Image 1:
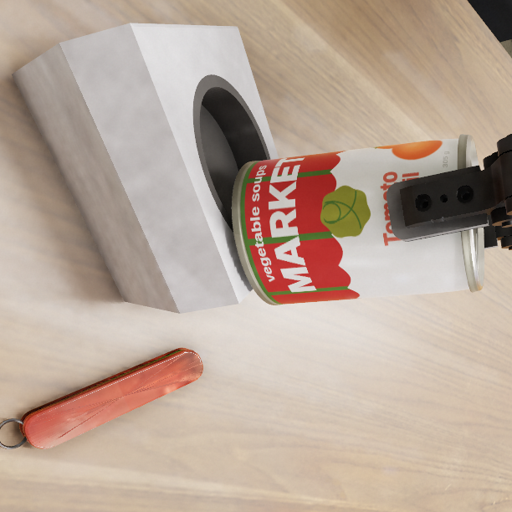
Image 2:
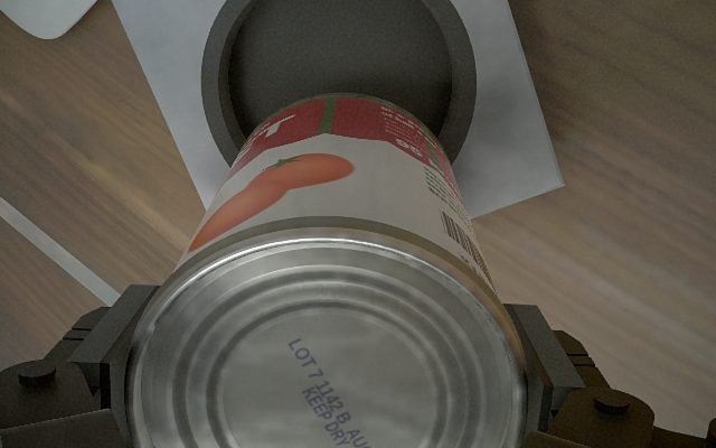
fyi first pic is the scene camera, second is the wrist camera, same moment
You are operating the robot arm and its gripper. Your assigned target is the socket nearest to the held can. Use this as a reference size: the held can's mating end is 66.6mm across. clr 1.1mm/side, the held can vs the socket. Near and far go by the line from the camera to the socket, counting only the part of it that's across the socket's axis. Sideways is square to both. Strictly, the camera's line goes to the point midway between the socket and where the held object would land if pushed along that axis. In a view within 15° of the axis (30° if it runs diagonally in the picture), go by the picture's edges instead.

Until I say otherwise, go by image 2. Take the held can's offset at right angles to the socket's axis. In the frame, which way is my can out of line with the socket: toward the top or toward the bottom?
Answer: bottom
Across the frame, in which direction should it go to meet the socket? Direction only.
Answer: left
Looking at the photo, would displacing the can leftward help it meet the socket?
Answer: Yes
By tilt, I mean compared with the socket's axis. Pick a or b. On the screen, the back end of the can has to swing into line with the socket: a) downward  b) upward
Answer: b
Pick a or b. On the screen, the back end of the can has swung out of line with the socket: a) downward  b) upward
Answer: a
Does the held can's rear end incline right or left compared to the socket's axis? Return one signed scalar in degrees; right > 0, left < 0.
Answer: 0
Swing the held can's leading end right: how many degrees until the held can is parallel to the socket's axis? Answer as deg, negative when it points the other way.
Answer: 0
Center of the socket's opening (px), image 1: (241, 167)
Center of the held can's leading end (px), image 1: (265, 235)
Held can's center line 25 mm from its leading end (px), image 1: (315, 230)
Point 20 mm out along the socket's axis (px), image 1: (281, 158)
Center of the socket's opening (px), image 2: (338, 91)
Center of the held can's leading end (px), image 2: (342, 207)
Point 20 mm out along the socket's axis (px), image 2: (336, 100)
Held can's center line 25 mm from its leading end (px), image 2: (340, 240)
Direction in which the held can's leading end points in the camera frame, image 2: [0.01, -0.36, 0.93]
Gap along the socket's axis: 5 mm
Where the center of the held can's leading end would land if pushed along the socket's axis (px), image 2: (343, 202)
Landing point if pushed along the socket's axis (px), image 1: (256, 237)
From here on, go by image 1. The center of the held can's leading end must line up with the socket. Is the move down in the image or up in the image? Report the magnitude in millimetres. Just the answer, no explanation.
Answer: 32 mm up
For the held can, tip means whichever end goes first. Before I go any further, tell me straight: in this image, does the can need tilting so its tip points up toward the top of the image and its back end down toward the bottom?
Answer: No
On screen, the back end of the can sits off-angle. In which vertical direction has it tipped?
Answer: Down
